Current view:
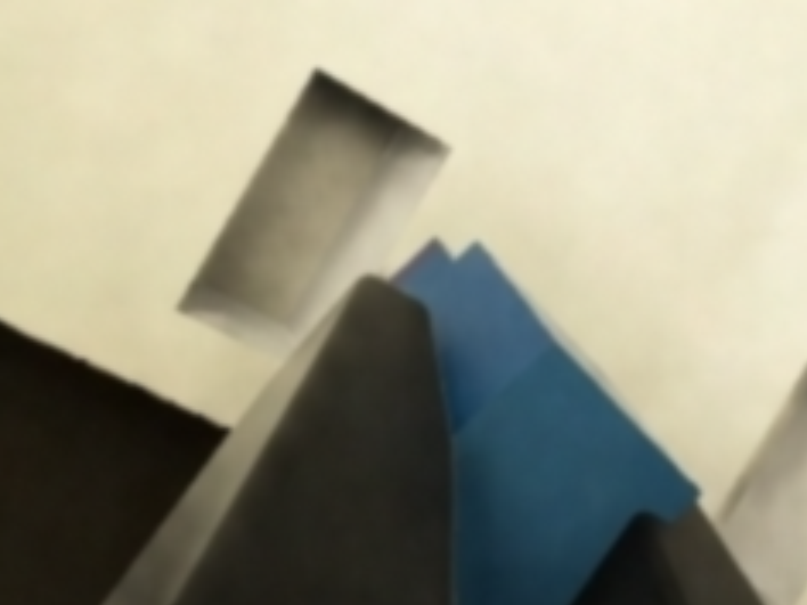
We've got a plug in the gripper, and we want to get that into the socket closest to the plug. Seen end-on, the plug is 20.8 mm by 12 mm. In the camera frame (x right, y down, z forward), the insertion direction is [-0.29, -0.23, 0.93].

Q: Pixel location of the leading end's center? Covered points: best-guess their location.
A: (383, 360)
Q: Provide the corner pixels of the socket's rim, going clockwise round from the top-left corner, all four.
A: (315, 66), (452, 147), (316, 380), (175, 309)
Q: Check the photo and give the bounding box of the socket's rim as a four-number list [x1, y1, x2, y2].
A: [175, 66, 452, 380]
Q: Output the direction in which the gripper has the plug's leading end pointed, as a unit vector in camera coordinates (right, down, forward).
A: [-0.23, -0.30, 0.93]
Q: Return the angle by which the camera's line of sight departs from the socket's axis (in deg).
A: 16
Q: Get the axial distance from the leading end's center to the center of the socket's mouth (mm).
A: 20.2
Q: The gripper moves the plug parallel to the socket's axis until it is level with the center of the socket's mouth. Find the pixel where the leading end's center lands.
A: (325, 284)
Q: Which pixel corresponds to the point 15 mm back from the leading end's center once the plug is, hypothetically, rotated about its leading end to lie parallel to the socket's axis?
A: (444, 438)
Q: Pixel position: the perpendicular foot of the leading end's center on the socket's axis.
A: (373, 293)
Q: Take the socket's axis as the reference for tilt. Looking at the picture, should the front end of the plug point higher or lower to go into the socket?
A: lower
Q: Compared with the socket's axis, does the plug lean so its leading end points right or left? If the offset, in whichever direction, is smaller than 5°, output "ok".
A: ok
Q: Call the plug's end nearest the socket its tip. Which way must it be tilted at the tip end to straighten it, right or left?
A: left
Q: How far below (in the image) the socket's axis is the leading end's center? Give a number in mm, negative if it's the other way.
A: 4.7
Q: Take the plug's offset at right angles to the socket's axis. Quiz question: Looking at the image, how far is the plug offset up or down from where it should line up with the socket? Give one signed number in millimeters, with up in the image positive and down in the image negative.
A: -4.7 mm
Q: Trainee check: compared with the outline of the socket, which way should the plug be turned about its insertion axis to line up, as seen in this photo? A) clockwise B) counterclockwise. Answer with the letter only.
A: B
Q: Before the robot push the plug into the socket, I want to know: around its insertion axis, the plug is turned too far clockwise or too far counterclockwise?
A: Too far clockwise
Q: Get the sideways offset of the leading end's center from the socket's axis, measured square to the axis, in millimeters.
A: 4.7
